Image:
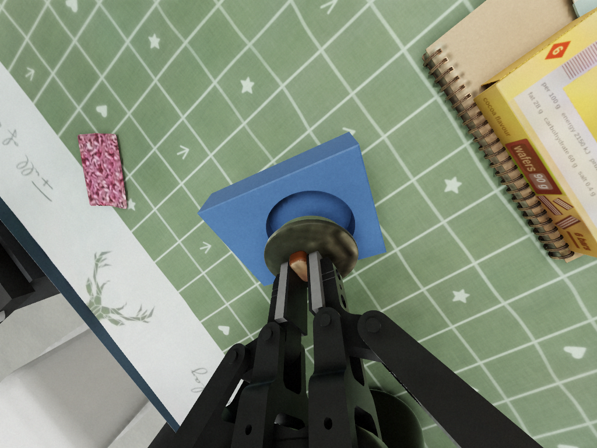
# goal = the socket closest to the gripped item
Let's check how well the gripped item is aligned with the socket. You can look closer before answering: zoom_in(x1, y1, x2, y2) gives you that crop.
zoom_in(210, 130, 400, 320)
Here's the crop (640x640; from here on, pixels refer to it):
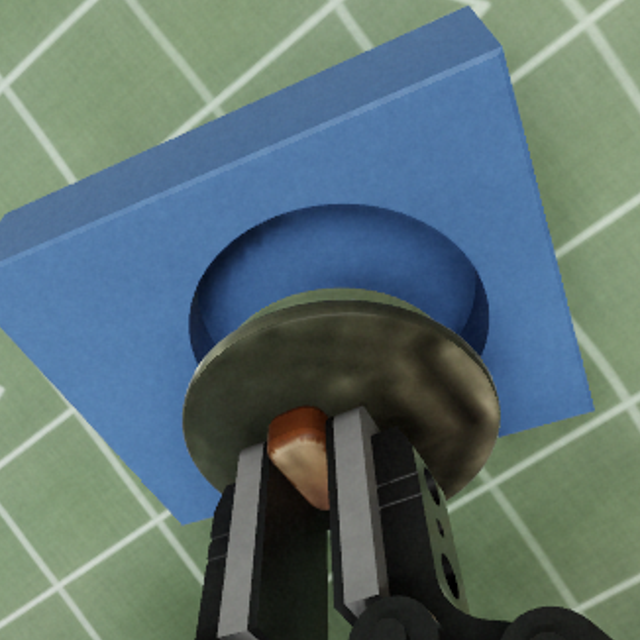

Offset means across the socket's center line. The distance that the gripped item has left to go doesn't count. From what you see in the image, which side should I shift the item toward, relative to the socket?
The right

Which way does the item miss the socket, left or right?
left

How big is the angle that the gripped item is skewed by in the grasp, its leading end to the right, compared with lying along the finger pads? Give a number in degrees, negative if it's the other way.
0

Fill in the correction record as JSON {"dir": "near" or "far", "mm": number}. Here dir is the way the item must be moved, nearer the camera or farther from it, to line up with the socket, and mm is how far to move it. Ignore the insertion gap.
{"dir": "near", "mm": 4.1}

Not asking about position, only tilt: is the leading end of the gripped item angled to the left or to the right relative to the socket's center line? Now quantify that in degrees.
0 degrees
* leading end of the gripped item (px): (337, 384)
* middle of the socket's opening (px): (338, 337)
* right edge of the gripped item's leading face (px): (459, 379)
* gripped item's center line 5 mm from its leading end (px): (338, 402)
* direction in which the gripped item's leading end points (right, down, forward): [0.02, -0.61, 0.79]
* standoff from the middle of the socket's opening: 10.3 mm
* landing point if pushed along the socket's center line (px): (335, 351)
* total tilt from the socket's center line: 0 degrees
